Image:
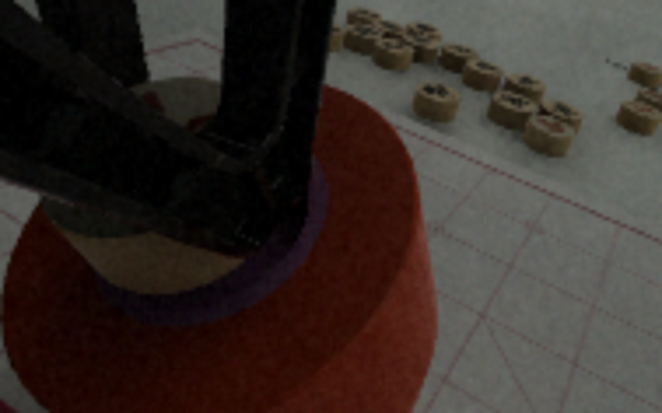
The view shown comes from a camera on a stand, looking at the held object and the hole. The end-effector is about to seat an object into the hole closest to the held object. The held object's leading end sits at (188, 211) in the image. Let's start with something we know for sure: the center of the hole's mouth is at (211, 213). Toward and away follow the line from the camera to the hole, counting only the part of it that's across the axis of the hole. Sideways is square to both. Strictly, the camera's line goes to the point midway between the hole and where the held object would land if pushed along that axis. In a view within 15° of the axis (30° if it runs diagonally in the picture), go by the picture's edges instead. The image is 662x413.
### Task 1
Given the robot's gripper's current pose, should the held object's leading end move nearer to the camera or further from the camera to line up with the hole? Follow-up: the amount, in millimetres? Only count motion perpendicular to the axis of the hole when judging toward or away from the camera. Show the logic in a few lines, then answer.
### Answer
Leading end at (188, 211), hole at (211, 213)
Gap along the axis ≈ 4.0 mm
Pushed straight in, it lands at (200, 228)
Its miss has a component of 6.8 px nearer to the camera
Scale that way ≈ 5.41 px/mm
Offset = 6.8 / 5.41 = 1.3 mm
Final answer: 1.3 mm further
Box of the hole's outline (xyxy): [111, 139, 309, 306]
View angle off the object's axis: 44°
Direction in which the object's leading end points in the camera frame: [0.10, 0.66, 0.74]
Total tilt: 2°
